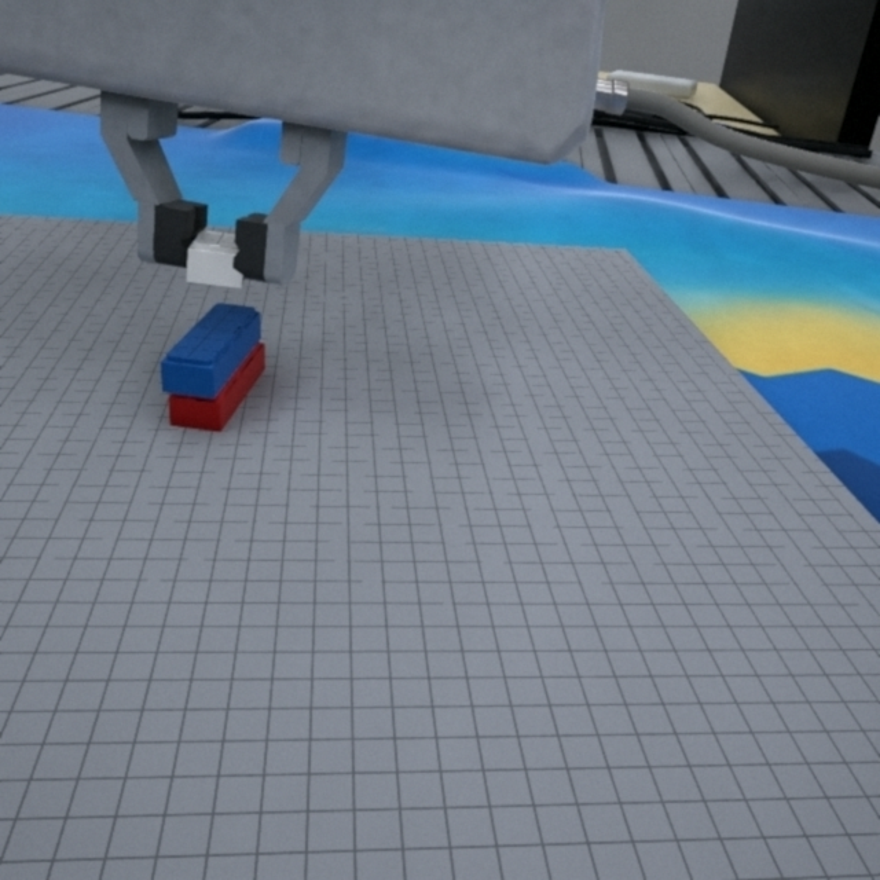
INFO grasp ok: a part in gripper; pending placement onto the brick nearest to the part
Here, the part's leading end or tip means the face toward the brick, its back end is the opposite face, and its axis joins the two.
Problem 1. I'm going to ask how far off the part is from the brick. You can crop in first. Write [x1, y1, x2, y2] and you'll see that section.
[90, 220, 300, 430]
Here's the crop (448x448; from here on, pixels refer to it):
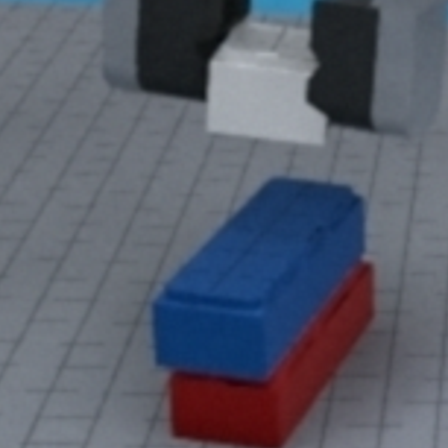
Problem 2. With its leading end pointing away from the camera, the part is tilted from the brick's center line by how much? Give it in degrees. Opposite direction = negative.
-6.1
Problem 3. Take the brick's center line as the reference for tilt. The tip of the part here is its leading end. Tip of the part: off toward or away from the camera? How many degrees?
Toward, 6.1°
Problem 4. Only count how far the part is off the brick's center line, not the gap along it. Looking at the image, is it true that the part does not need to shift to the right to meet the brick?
Yes
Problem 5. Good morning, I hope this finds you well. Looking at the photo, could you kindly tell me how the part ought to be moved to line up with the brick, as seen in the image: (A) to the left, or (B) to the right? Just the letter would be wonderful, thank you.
A
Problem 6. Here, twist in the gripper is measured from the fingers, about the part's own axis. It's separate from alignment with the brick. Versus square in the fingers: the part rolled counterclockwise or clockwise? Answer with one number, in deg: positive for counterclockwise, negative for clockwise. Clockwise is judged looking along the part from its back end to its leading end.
14.3
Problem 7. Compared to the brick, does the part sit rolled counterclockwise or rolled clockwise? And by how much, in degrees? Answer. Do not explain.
counterclockwise, 13.0°
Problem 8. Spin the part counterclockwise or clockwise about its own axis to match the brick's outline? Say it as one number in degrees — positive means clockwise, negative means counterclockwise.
13.0
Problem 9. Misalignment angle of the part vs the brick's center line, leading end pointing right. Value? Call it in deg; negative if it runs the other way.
-5.4
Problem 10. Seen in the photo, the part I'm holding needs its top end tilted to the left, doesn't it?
Yes
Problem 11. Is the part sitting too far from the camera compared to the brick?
Yes
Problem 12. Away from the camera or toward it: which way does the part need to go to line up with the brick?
toward
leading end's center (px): (274, 120)
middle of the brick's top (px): (264, 232)
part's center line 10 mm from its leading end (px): (278, 50)
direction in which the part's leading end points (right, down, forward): [-0.15, 0.92, 0.36]
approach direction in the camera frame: [-0.09, 0.87, 0.48]
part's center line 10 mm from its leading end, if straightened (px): (271, 51)
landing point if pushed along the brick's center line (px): (277, 225)
